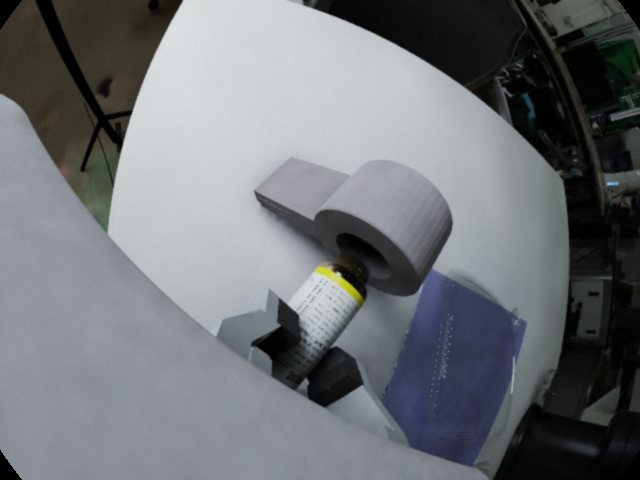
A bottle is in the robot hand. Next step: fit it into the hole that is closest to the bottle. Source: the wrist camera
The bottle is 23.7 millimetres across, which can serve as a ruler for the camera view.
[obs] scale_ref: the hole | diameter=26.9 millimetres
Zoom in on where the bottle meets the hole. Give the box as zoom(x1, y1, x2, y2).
zoom(240, 230, 440, 430)
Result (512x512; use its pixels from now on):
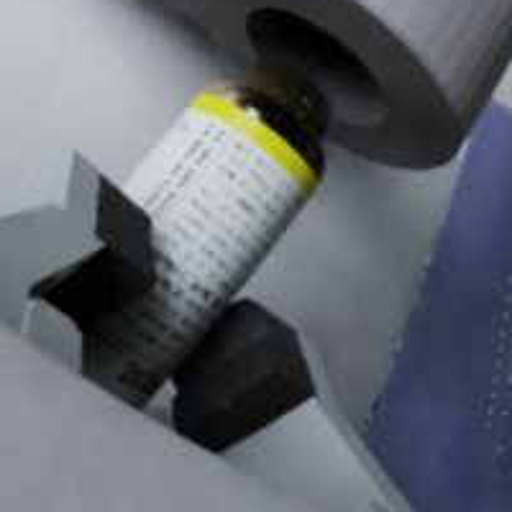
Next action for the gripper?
Shift the bottle 5 mm nearer to the camera. Then guide it straight in.
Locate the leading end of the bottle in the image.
(296, 92)
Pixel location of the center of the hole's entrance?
(314, 69)
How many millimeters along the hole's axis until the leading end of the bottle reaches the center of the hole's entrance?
3 mm
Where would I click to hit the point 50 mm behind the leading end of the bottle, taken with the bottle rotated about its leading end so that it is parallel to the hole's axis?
(93, 338)
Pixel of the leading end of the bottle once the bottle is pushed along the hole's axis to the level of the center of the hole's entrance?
(306, 78)
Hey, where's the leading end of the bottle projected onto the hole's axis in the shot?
(303, 83)
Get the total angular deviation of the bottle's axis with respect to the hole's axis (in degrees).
0.8°
